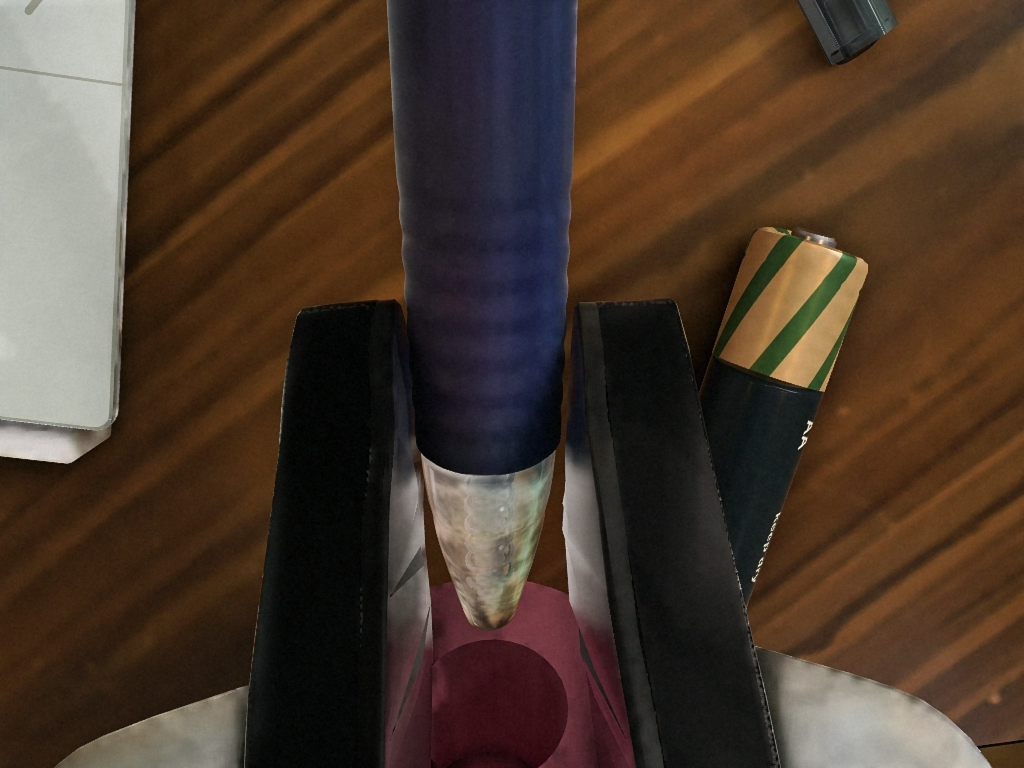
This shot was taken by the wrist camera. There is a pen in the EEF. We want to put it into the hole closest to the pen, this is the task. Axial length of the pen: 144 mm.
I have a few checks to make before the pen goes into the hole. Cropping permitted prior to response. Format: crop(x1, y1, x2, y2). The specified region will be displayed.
crop(100, 148, 720, 768)
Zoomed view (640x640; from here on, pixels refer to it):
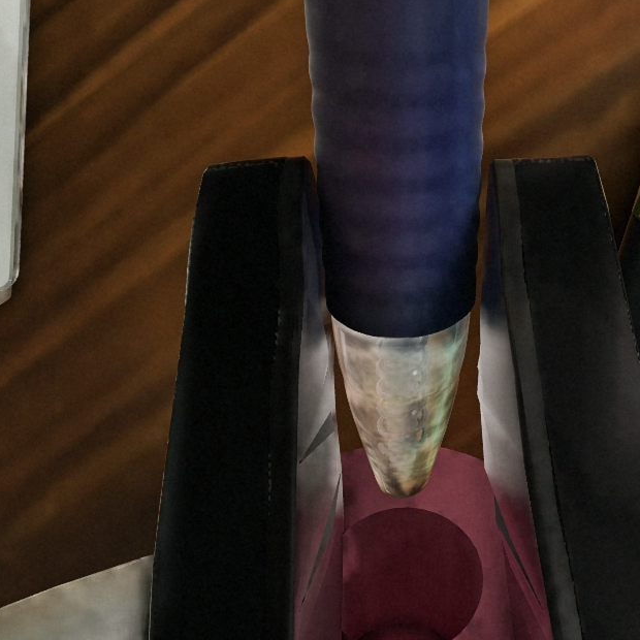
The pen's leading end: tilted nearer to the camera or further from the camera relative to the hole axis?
nearer
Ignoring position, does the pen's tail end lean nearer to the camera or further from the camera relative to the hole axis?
further
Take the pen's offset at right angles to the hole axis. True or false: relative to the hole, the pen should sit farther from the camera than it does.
False
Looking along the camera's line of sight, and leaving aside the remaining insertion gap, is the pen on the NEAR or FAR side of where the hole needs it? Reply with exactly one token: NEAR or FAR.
FAR
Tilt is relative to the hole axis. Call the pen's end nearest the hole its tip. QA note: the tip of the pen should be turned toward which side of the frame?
Left
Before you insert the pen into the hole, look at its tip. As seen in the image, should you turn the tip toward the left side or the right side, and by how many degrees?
The left side, 2 degrees
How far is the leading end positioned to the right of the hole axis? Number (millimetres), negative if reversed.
-0.3
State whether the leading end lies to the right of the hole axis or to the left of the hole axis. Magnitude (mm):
left, 0.3 mm
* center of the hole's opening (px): (404, 576)
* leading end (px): (403, 483)
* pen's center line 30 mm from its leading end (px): (398, 152)
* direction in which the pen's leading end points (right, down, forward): [0.00, 0.85, 0.53]
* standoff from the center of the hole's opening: 2.6 mm
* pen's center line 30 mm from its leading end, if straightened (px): (410, 173)
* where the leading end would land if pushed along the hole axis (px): (402, 503)
